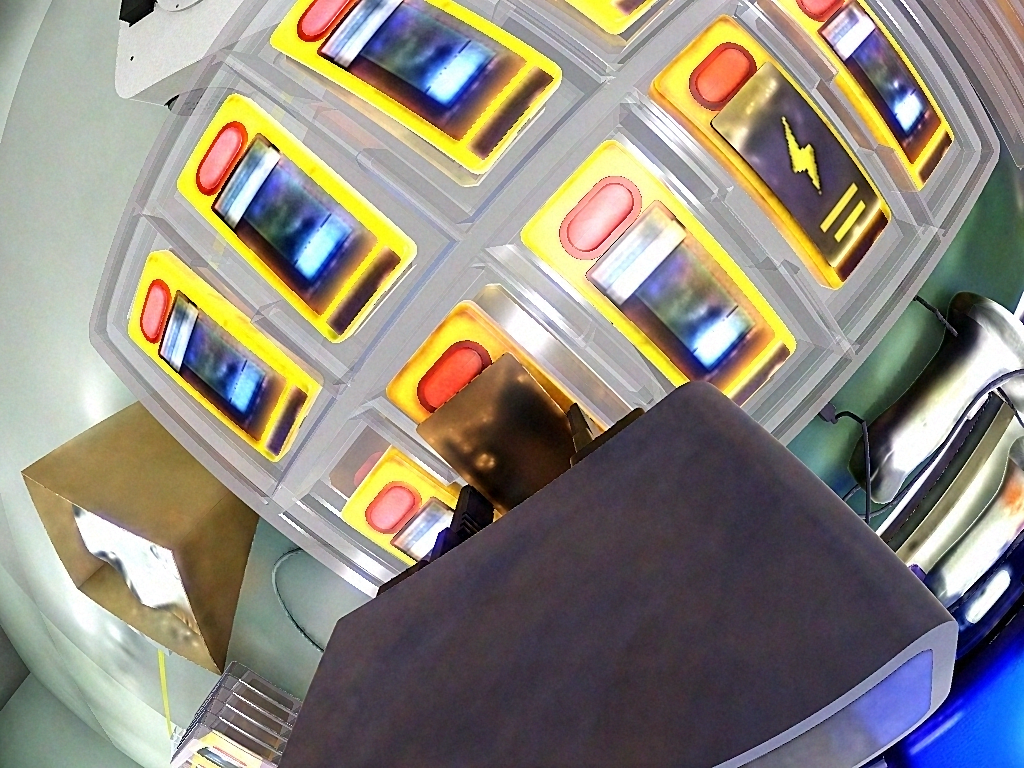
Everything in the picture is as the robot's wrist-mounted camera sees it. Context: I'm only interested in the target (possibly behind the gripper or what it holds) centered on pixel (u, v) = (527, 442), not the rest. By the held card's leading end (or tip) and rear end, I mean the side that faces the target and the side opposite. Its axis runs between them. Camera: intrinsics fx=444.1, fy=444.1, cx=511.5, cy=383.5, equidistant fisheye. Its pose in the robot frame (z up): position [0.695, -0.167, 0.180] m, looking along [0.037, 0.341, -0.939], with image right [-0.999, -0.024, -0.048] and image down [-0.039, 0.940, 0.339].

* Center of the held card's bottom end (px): (526, 460)
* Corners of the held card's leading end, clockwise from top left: (414, 427), (508, 349), (630, 488), (539, 547)
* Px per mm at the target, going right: 2.2
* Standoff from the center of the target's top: 8.6 mm
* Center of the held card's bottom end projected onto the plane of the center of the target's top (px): (526, 451)

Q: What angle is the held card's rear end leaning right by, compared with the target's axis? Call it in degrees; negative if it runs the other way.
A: 1

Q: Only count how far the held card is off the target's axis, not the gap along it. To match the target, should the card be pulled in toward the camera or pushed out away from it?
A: Pulled in

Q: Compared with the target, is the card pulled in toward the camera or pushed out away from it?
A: Pushed out

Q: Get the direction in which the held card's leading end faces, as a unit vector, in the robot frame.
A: [0.01, 0.00, -1.00]

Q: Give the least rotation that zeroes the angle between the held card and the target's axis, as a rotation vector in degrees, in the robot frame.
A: [0, 1, 0]

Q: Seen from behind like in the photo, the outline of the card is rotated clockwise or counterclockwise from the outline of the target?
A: clockwise
